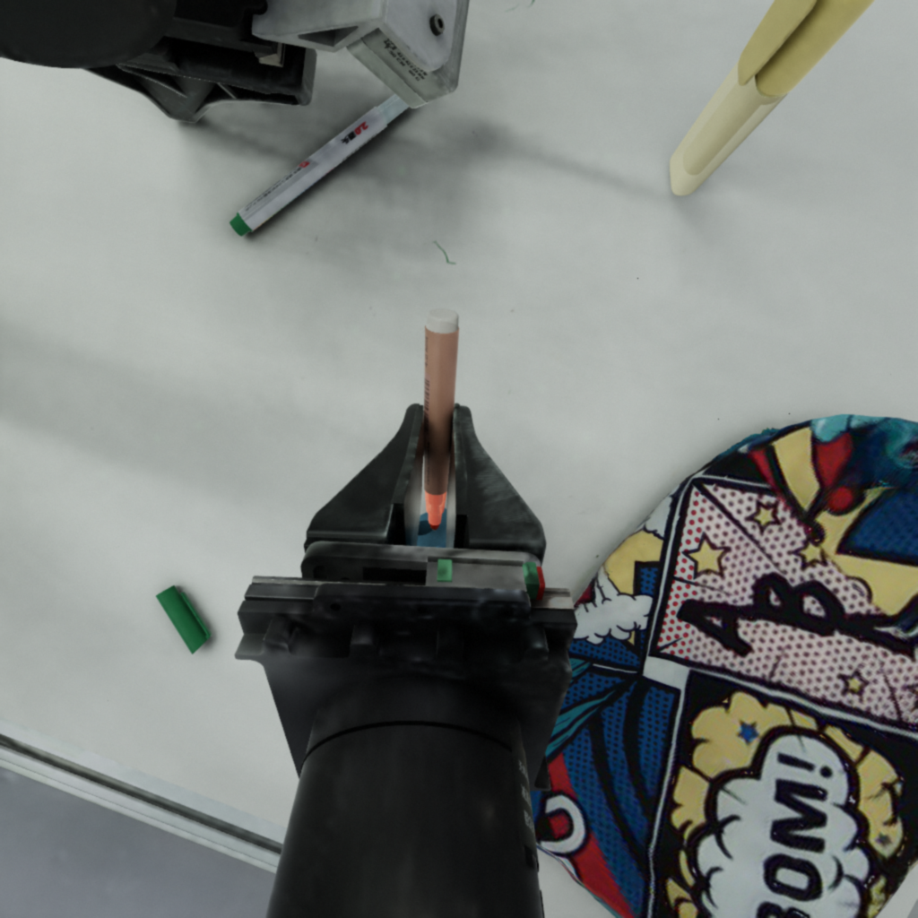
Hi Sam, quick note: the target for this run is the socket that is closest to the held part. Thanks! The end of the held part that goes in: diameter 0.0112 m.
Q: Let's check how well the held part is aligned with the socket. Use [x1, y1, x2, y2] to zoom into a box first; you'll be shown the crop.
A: [380, 450, 490, 560]
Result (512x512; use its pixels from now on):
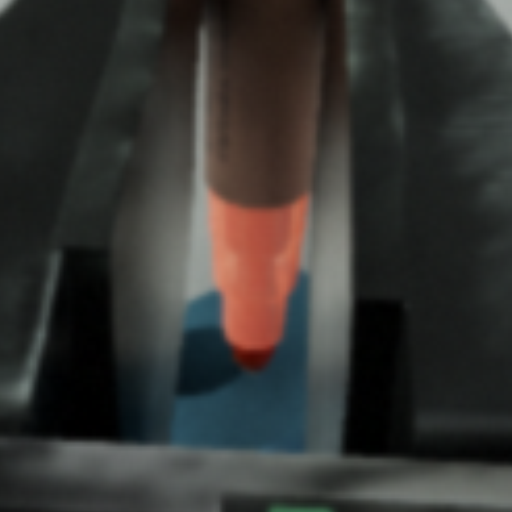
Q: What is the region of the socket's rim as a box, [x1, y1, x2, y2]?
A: [141, 326, 251, 397]
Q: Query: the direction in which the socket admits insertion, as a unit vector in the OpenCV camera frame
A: [0.17, 0.87, 0.47]
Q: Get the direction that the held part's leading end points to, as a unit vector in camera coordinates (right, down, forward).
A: [-0.06, 0.80, 0.60]
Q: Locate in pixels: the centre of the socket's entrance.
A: (196, 361)
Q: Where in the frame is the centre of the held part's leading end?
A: (253, 368)
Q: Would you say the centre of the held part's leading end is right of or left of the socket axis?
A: right
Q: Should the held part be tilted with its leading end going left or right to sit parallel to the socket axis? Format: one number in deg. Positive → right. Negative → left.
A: 11
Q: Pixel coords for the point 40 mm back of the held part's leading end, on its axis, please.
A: (265, 62)
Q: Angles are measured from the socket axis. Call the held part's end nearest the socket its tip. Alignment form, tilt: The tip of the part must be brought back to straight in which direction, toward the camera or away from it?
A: The tip must be brought back 11° toward the camera.
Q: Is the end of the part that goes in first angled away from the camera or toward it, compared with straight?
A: away
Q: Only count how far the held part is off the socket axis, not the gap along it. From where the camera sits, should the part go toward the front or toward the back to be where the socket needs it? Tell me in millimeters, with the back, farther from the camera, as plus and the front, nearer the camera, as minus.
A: +4.8 mm
